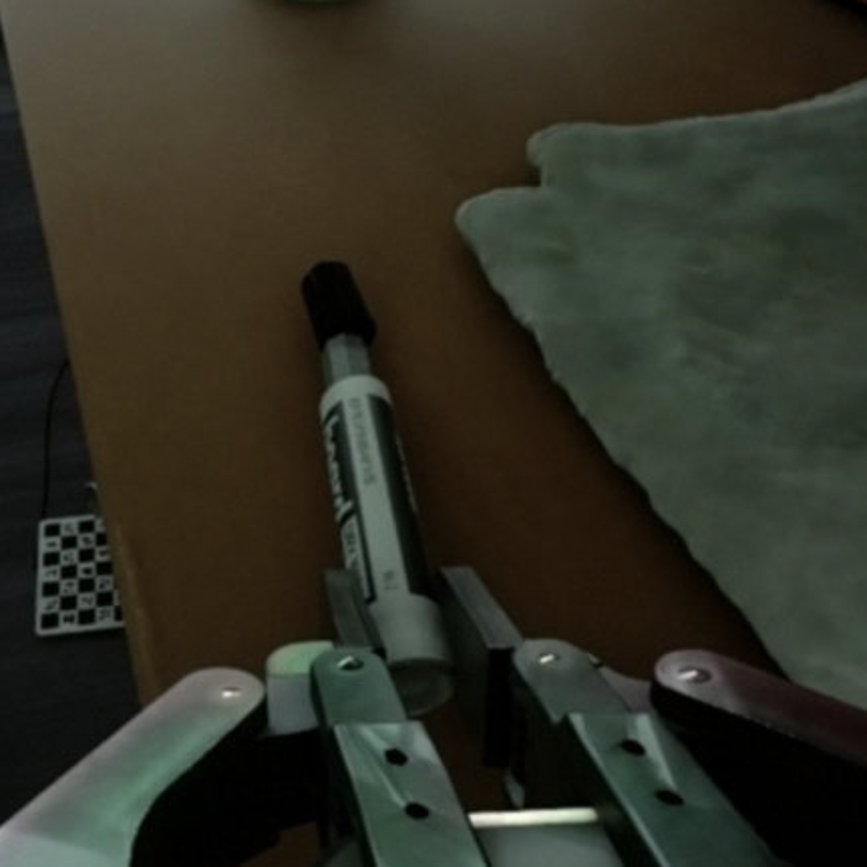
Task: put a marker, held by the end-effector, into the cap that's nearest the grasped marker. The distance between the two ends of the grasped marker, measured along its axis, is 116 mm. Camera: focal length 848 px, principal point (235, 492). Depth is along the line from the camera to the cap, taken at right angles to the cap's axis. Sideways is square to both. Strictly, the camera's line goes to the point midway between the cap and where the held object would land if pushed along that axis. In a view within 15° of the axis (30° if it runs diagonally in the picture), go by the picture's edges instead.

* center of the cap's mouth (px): (347, 338)
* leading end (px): (345, 352)
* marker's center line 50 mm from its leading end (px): (366, 463)
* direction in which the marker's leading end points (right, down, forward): [-0.01, -0.66, 0.75]
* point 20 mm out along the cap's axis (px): (367, 389)
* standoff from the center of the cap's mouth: 3.7 mm
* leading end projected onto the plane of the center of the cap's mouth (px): (341, 343)

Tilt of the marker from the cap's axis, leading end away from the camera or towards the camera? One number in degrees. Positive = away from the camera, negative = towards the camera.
16

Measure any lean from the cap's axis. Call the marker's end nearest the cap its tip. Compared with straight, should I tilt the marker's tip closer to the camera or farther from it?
Closer to the camera.

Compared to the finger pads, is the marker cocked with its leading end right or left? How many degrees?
right, 1°

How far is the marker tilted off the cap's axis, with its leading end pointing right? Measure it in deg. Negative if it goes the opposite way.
5

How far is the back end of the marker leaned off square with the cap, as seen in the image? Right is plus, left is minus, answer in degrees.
-5°
